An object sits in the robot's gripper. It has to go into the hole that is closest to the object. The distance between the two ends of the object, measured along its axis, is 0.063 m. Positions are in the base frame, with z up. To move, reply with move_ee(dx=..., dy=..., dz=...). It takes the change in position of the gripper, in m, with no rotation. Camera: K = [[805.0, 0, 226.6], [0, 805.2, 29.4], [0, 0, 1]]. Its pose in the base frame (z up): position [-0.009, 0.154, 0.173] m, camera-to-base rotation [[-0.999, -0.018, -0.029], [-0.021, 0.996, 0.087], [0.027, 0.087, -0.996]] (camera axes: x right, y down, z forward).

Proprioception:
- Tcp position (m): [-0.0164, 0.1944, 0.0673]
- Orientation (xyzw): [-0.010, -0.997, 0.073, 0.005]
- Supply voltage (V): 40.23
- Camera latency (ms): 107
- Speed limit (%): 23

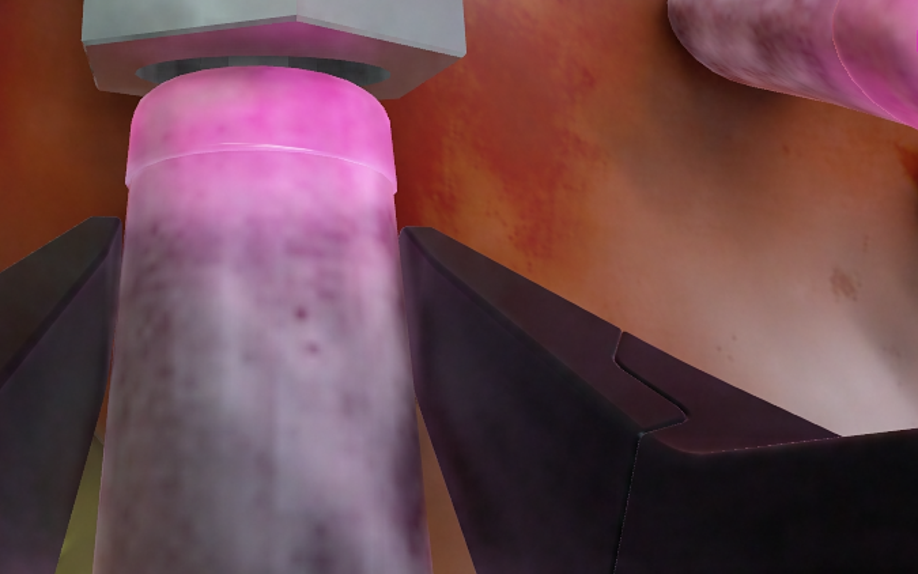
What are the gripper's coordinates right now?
[-0.0164, 0.1944, 0.0673]

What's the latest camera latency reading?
107 ms
